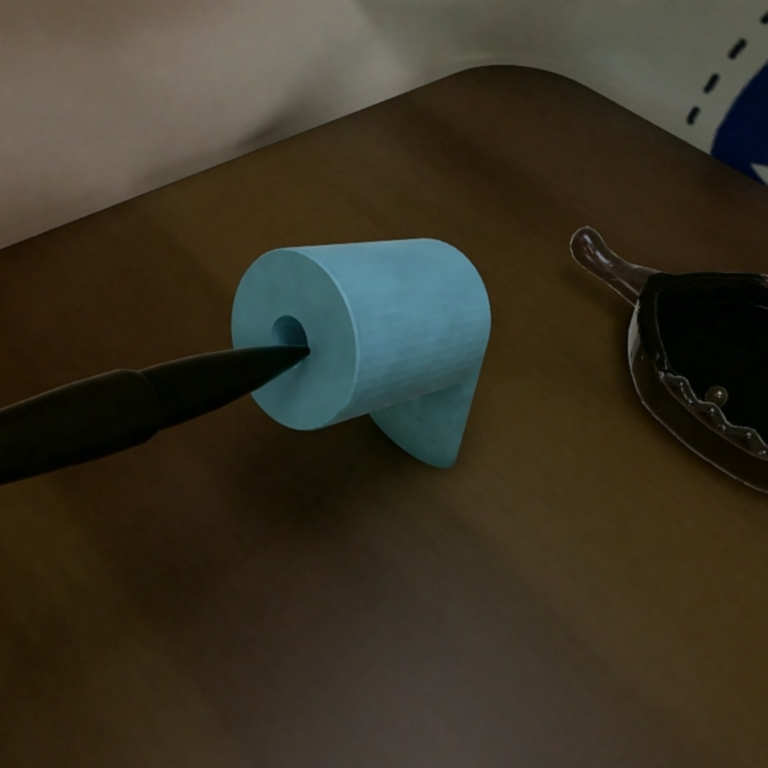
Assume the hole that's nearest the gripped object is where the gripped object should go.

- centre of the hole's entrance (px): [289, 341]
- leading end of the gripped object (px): [308, 349]
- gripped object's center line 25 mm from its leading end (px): [206, 382]
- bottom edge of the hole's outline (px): [294, 368]
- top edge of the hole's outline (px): [283, 315]
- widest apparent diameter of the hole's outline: 54 px
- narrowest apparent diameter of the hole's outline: 36 px
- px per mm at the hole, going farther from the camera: 3.4
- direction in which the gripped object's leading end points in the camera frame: [0.60, -0.25, 0.76]
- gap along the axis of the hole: 0 mm
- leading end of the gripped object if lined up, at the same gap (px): [287, 342]
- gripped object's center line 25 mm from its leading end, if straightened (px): [199, 373]

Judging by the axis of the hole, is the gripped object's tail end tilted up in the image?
no

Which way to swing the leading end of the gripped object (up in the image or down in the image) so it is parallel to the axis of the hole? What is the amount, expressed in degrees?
4° down

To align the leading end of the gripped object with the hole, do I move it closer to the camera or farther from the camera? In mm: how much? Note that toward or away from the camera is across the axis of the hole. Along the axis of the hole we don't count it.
5 mm farther

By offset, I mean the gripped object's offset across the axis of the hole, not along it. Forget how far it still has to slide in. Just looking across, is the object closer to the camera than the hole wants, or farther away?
closer

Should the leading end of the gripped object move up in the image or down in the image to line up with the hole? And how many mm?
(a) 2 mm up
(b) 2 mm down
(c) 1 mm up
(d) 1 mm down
a

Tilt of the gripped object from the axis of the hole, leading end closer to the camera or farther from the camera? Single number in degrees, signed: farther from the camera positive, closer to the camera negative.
+3
